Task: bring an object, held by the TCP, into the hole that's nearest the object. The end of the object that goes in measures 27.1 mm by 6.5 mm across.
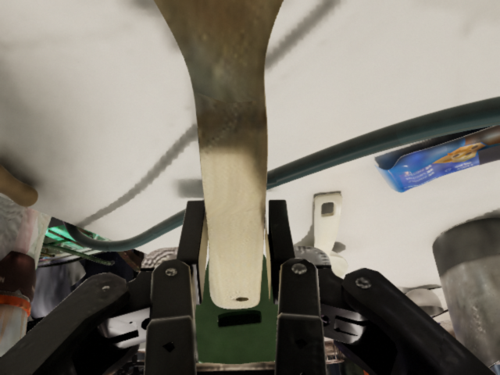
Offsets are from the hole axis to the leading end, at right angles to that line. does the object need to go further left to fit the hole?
no
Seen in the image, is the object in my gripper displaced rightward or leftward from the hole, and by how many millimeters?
Leftward, 2.1 mm
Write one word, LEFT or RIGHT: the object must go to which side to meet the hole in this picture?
RIGHT
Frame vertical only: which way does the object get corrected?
Toward the bottom
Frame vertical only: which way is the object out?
Toward the top
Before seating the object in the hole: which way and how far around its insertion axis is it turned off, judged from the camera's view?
clockwise 5°
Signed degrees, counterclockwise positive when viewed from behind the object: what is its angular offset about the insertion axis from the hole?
-5
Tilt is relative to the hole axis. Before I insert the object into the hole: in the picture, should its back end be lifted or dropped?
Dropped
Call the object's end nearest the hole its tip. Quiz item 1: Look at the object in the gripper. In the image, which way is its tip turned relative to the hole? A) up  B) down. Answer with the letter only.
B
